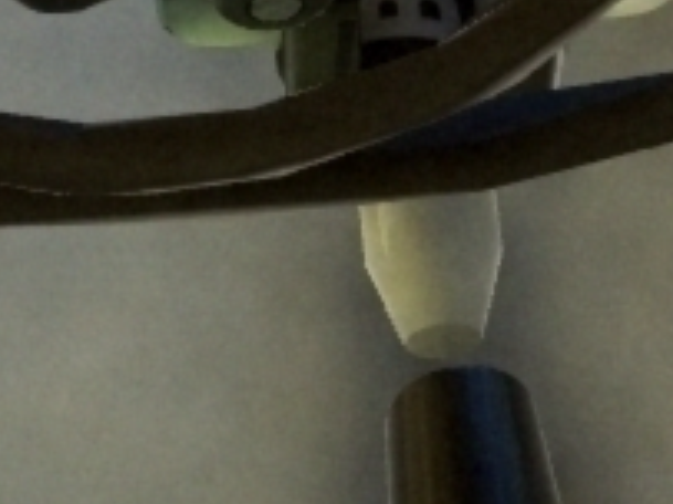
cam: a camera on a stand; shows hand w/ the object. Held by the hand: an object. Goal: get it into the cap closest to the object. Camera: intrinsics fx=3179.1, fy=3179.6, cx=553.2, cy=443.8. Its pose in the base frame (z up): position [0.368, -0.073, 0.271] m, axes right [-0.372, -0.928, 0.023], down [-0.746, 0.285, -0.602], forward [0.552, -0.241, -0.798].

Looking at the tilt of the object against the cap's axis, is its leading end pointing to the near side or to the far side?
Far side

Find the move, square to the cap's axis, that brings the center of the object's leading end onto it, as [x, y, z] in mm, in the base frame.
[-0.3, -0.9, -4.1]

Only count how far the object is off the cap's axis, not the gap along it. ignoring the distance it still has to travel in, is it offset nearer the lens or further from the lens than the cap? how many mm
nearer the lens, 4.2 mm

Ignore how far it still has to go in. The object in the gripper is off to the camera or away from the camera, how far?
To the camera, 4.2 mm.

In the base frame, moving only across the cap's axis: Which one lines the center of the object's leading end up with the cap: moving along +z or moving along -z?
-z

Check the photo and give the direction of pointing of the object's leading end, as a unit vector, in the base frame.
[-0.95, 0.25, -0.21]

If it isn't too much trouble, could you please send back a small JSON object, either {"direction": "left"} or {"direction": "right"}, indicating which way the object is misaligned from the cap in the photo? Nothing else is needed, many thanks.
{"direction": "left"}

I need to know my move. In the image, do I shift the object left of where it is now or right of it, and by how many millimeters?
Right of it, 0.6 mm

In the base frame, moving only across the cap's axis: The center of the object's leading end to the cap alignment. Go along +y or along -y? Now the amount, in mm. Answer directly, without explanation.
-y, 0.9 mm

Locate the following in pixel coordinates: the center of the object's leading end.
(443, 341)

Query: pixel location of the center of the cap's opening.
(459, 411)

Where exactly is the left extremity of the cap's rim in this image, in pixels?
(389, 421)

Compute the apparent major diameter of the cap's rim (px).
141 px

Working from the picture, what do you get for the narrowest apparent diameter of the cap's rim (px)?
86 px

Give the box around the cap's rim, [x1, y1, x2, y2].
[389, 366, 529, 454]

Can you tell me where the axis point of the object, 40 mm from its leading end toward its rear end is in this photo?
(406, 14)

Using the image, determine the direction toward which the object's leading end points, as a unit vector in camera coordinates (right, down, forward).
[0.12, 0.90, -0.42]

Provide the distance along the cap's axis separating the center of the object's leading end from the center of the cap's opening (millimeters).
6.1 mm

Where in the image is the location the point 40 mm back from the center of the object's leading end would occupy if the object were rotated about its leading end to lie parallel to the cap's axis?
(403, 63)

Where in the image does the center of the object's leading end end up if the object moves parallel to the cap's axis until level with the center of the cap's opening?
(450, 387)
